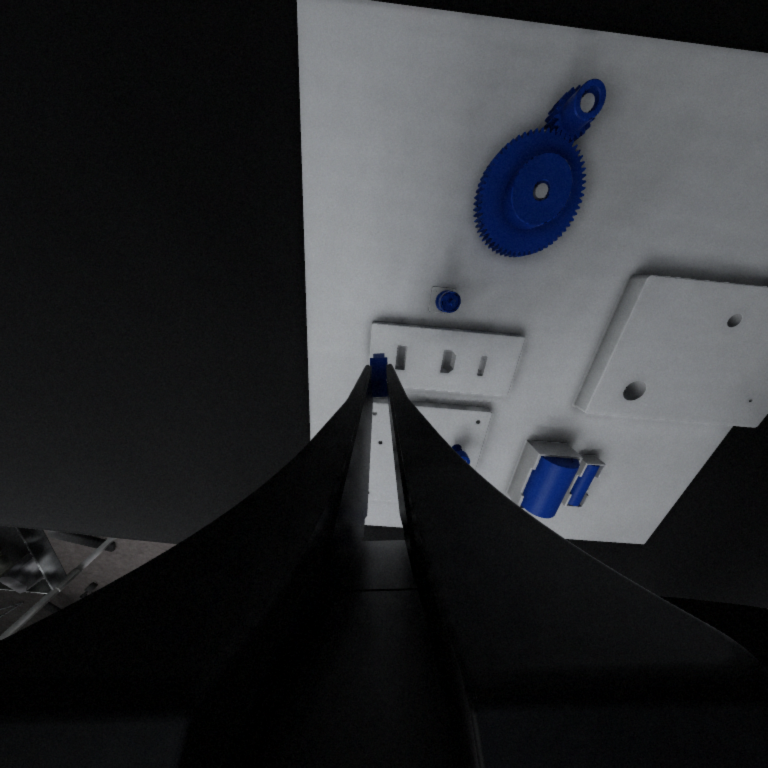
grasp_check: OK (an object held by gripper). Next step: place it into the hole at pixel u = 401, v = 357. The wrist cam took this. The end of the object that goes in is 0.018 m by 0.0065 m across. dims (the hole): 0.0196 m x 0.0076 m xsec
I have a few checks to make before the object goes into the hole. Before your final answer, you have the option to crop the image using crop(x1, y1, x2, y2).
crop(330, 300, 430, 400)
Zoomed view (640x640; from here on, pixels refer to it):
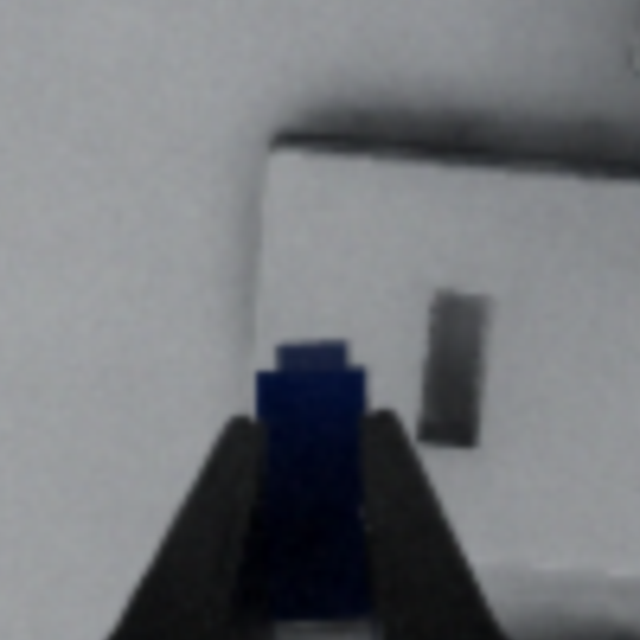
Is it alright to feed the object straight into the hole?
Not yet. Tilt the object's rear end 7° up in the image, pivoting on its leading end. Turn it 8° clockwise, as seen from its rear end. Move the object 15.7 mm right and 6.1 mm down in the image. Then guide it straight in.
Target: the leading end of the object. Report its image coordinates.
(318, 431)
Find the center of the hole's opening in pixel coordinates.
(456, 370)
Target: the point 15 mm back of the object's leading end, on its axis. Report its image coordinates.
(318, 505)
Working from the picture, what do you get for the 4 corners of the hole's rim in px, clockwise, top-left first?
(434, 288), (497, 294), (477, 449), (416, 443)
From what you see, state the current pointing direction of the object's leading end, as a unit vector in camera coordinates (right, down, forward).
[-0.01, -0.48, 0.87]
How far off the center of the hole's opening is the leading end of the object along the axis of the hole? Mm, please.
Unclear at this size: about 30 to 50 mm. A closer look would settle it.
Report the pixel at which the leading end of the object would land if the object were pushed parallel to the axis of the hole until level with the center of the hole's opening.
(326, 321)
